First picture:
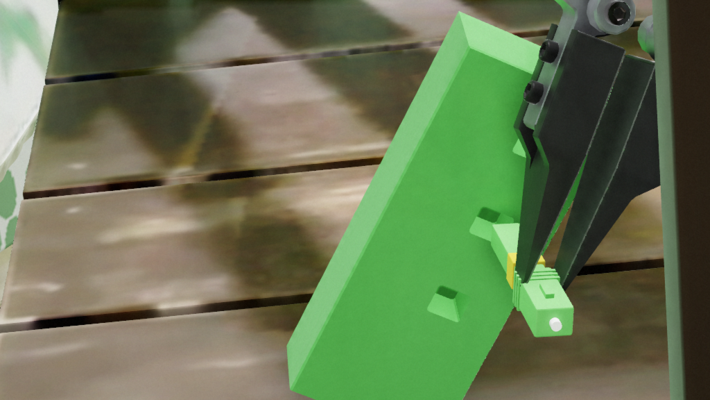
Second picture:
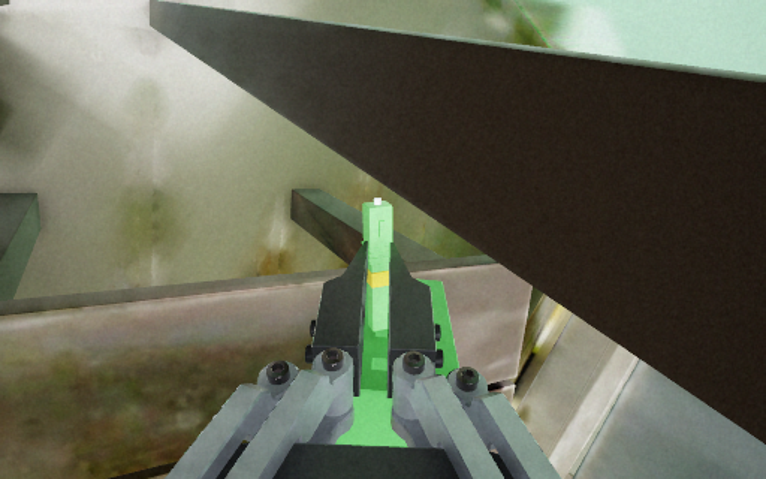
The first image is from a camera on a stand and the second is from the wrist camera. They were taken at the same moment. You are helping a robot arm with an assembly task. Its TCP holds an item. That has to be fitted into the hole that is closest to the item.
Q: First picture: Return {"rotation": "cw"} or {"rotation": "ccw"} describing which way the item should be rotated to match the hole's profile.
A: {"rotation": "cw"}

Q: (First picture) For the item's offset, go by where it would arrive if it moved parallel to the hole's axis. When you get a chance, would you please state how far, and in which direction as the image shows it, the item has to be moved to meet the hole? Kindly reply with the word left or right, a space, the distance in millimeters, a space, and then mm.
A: left 2.6 mm

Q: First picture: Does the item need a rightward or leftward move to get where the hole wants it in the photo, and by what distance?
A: Leftward, 2.6 mm

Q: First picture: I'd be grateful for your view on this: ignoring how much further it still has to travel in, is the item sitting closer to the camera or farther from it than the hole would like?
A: farther

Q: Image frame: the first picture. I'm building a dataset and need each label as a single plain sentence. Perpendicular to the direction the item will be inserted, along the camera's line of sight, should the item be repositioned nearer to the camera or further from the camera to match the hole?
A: It should be repositioned nearer to the camera.

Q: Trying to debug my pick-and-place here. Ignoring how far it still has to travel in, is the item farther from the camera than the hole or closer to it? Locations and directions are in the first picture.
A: Farther

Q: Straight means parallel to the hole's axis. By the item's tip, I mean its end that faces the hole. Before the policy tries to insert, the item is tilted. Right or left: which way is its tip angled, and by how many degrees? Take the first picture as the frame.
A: Left, 6 degrees

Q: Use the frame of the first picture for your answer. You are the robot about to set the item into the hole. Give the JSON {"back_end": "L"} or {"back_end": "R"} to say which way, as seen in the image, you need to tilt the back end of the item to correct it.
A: {"back_end": "L"}

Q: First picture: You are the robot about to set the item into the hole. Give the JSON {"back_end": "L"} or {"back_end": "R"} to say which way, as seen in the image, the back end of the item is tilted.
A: {"back_end": "R"}

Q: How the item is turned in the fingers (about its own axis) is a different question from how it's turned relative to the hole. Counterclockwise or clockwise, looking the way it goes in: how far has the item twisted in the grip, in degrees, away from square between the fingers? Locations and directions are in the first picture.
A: counterclockwise, 22 degrees
